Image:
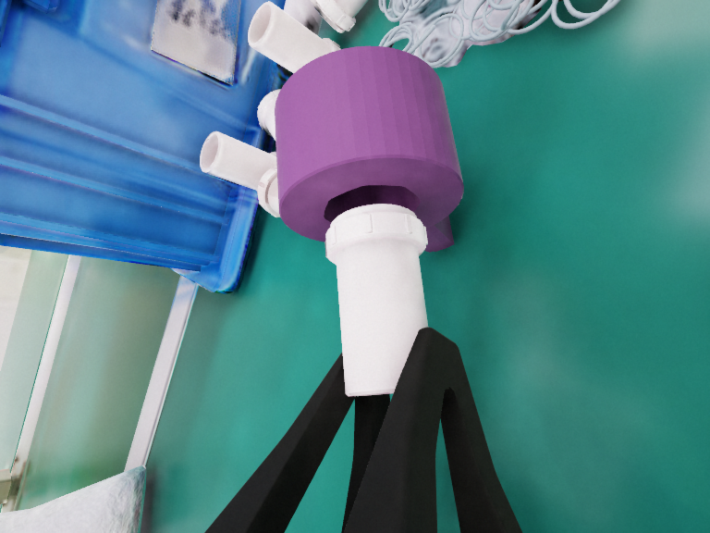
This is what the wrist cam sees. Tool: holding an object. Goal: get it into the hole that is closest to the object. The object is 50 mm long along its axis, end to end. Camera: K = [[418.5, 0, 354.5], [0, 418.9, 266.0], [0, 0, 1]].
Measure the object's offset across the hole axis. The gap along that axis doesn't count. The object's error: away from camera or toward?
Toward the camera.
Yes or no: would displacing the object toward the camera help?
No
